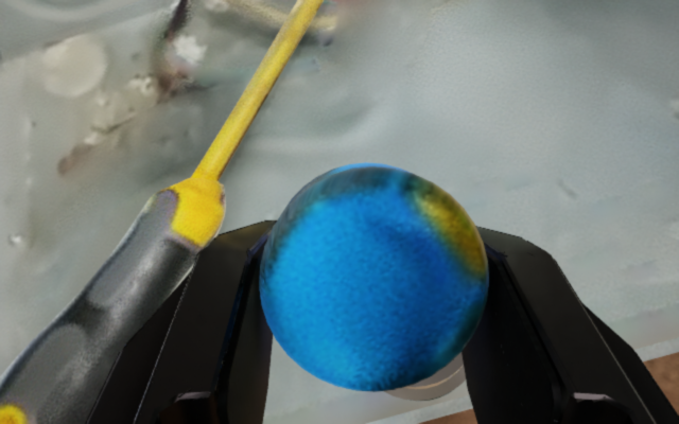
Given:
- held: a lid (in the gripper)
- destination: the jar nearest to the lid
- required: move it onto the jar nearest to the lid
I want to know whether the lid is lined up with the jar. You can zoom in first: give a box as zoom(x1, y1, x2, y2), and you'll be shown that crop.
zoom(260, 104, 580, 424)
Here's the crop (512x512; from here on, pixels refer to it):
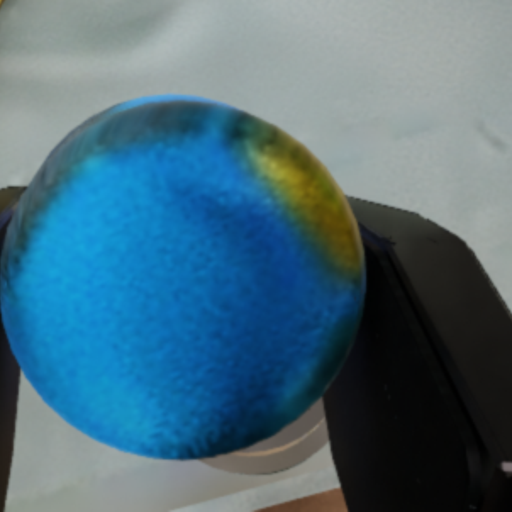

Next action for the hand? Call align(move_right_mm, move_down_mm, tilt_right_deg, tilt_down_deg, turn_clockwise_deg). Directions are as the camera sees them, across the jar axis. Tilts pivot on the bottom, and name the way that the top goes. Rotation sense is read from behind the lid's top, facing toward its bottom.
align(6.7, 7.5, -9, -28, 0)

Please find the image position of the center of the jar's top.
[241, 341]

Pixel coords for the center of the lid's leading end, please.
[170, 245]

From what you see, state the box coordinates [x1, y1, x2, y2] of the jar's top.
[137, 239, 350, 451]

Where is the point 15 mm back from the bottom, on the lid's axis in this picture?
[181, 281]

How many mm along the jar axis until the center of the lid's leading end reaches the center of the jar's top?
Unclear when looking along the axis: roughly 10 to 22 mm. A side view would help.

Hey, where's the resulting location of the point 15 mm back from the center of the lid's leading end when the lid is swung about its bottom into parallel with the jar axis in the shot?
[151, 204]

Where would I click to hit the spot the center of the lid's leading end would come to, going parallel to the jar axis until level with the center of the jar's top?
[187, 284]
